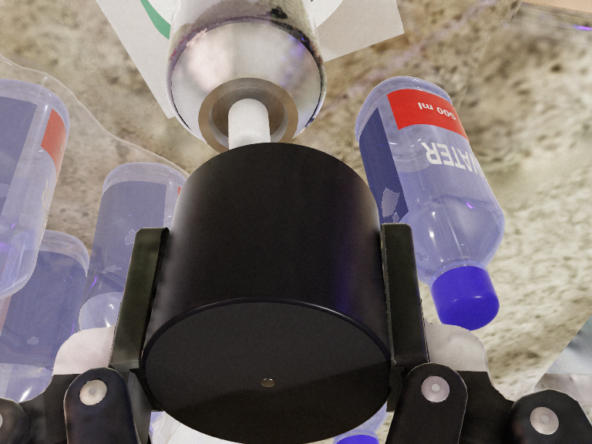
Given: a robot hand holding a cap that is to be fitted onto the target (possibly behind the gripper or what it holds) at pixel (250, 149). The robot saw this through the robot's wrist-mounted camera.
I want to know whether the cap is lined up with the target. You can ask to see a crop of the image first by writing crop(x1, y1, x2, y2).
crop(140, 60, 470, 390)
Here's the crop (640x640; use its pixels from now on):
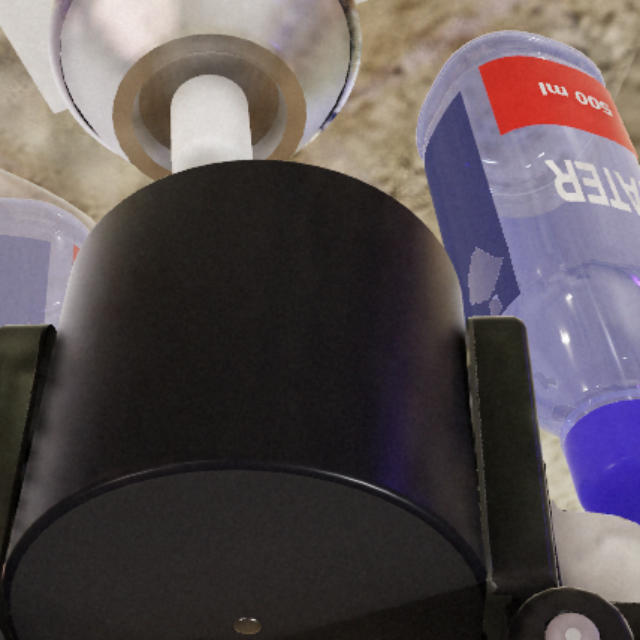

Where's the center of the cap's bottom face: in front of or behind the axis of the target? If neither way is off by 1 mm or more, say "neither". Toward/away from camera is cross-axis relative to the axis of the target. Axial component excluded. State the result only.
neither

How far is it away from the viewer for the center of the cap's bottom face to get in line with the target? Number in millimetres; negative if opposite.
0

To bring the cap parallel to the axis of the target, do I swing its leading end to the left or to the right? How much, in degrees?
Left, 6 degrees

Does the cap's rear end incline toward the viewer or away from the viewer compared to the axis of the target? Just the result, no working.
Toward

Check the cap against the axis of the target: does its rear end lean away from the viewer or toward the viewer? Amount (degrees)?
Toward, 2 degrees

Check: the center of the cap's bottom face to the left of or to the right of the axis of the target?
Right

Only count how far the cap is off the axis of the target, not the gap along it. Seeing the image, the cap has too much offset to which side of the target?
The right
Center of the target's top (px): [213, 173]
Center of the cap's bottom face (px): [264, 318]
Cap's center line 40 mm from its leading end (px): [249, 570]
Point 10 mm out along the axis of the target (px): [216, 217]
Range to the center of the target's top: 19.4 cm
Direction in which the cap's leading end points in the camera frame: [0.02, -0.67, 0.74]
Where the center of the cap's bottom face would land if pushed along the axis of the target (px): [251, 173]
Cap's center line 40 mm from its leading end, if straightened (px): [288, 574]
